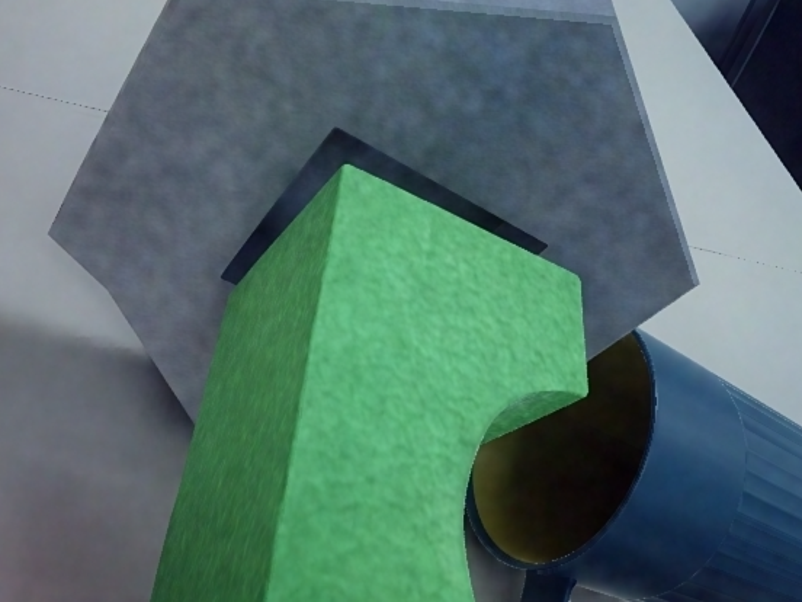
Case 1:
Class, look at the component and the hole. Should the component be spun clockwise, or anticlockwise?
clockwise
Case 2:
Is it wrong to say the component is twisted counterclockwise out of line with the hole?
No
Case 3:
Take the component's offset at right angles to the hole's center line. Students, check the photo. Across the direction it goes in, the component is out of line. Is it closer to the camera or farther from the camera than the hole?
Closer
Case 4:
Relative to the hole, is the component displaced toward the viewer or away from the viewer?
Toward the viewer
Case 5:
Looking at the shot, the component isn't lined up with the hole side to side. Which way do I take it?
Left
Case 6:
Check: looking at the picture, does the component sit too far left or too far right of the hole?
Too far right
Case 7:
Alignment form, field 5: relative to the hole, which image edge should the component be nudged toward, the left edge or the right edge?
Left edge
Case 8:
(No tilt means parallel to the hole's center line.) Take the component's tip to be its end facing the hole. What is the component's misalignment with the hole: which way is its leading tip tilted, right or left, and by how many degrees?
Right, 3.5 degrees
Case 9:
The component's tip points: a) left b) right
b
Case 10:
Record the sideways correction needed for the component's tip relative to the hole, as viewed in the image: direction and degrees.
Left, 3.5°
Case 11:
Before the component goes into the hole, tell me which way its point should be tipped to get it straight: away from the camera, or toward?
Away
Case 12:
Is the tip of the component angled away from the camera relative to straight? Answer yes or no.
no
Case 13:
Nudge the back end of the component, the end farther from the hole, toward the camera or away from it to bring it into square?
Toward the camera
